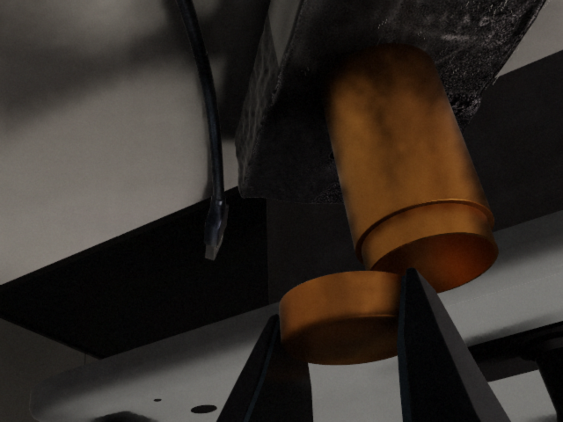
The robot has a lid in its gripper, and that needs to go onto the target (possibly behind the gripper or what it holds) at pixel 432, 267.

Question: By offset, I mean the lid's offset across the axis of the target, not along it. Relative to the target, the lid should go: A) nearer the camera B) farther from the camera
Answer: A
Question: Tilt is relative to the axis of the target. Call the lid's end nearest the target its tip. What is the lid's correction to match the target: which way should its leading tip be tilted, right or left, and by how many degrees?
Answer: Left, 4 degrees
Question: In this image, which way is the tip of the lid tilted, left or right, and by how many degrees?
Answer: Right, 4 degrees
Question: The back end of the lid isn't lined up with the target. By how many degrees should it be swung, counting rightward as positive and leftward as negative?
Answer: +4°
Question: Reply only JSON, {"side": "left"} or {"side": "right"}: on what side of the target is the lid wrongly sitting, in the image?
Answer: {"side": "left"}
